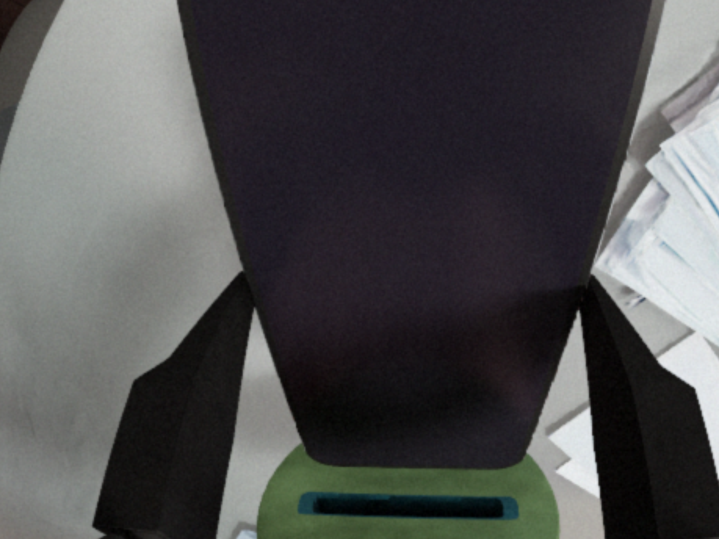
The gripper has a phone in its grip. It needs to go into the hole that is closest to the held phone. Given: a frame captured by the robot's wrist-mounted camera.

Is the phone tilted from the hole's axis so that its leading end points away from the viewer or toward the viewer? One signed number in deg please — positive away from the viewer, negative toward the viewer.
14

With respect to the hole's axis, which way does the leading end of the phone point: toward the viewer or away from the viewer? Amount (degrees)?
away, 14 degrees

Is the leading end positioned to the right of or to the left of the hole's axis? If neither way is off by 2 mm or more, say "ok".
right

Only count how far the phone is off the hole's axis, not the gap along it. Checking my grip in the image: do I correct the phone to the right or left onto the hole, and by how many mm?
Left, 2.9 mm
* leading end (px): (415,459)
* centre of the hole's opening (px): (407,506)
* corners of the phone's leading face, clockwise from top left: (324,447), (507,450), (509,471), (321,467)
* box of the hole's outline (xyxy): [311, 493, 504, 518]
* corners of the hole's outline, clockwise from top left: (315,493), (502,497), (504,518), (311,513)
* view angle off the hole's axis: 38 degrees
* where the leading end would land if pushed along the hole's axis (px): (415,506)
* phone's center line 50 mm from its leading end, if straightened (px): (415,327)
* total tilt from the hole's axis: 14 degrees
